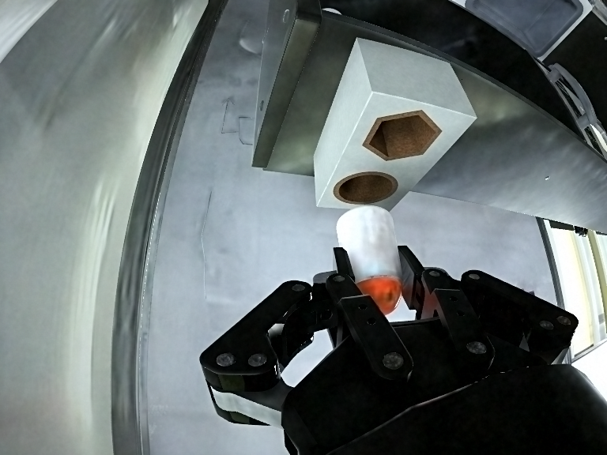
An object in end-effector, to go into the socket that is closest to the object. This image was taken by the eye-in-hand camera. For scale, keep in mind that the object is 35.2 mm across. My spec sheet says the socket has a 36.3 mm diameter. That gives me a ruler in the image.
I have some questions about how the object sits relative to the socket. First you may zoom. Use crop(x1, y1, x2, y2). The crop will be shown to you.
crop(210, 160, 450, 400)
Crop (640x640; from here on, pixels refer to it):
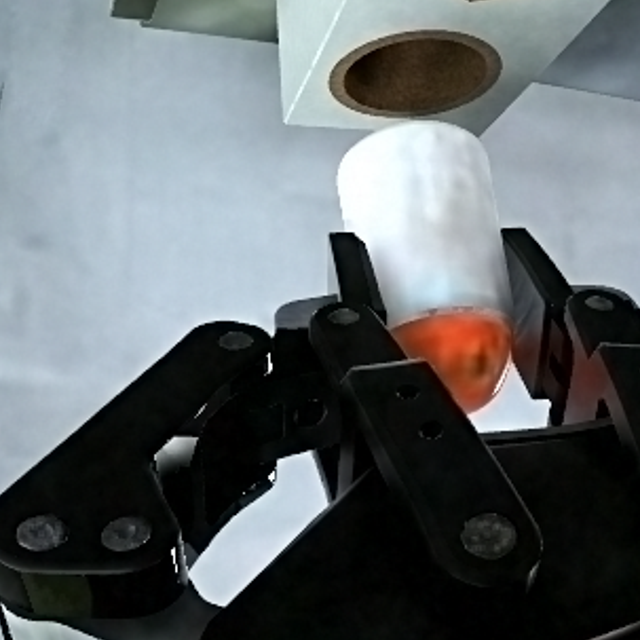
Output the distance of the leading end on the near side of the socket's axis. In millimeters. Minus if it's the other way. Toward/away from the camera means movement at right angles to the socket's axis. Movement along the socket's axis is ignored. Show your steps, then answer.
Leading end at (411, 166), socket at (415, 77)
Gap along the axis ≈ 25.1 mm
Pushed straight in, it lands at (400, 72)
Its miss has a component of 7.9 px to the near side
Scale that way ≈ 1.98 px/mm
Offset = 7.9 / 1.98 = 4.0 mm
=> 4.0
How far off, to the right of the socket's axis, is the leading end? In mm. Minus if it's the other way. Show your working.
Leading end at (411, 166), socket at (415, 77)
Gap along the axis ≈ 25.1 mm
Pushed straight in, it lands at (400, 72)
Its miss has a component of 14.6 px left
Scale that way ≈ 4.03 px/mm
Offset = 14.6 / 4.03 = 3.6 mm
=> -3.6
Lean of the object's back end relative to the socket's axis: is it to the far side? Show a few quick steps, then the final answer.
If it were straight, the object would be seen about 67° from end-on
It's seen about 53° from end-on
Its back end leans 67 - 53 = 14° to the near side, so its leading end points to the far side
=> no
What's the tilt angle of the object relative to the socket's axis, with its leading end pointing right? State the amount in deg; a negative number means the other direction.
-3
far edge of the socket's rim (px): (419, 110)
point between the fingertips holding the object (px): (422, 270)
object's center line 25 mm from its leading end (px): (427, 258)
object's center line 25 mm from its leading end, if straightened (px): (422, 270)
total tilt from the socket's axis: 15°
